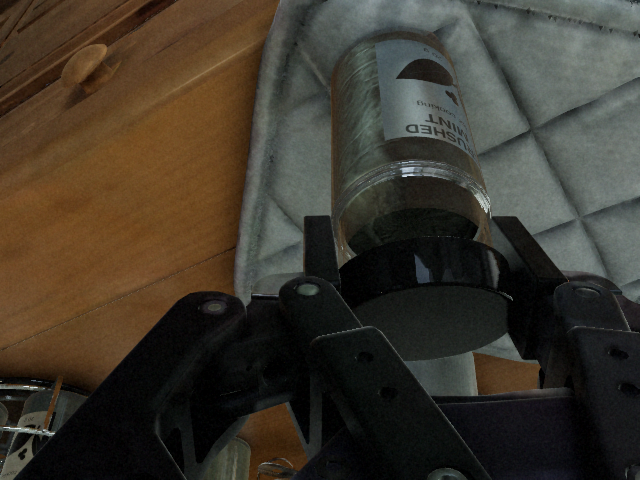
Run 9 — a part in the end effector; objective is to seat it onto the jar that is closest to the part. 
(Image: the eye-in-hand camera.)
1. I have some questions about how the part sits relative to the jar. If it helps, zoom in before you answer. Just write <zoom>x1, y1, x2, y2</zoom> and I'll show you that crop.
<zoom>220, 90, 550, 420</zoom>
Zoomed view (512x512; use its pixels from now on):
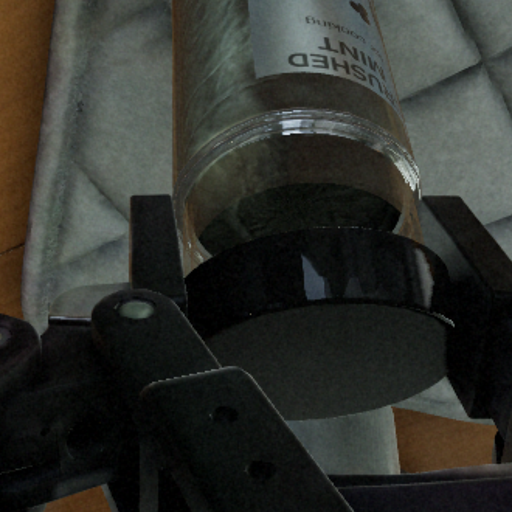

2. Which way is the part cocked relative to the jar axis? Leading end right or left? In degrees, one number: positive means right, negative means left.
-0.4

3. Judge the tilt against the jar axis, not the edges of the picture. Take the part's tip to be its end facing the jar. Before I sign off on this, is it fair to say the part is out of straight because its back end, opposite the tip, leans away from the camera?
Yes
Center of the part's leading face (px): [308, 300]
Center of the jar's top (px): [302, 264]
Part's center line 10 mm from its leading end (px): [316, 355]
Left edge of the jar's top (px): [184, 278]
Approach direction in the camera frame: [0.01, -0.73, 0.69]
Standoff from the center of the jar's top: 7.2 mm
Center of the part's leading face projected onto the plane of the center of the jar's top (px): [304, 267]
